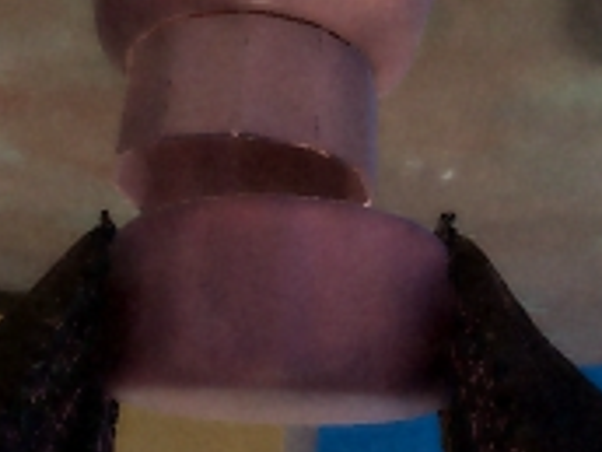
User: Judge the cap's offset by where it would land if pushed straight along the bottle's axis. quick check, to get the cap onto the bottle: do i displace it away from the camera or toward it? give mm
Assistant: away from the camera, 11 mm

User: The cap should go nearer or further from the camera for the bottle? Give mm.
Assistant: Further, 11 mm.

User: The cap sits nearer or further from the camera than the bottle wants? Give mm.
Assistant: Nearer, 11 mm.

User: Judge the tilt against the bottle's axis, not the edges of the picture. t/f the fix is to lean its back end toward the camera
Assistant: true

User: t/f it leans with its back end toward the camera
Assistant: false

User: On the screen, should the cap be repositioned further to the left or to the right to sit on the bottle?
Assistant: It should be repositioned further to the left.
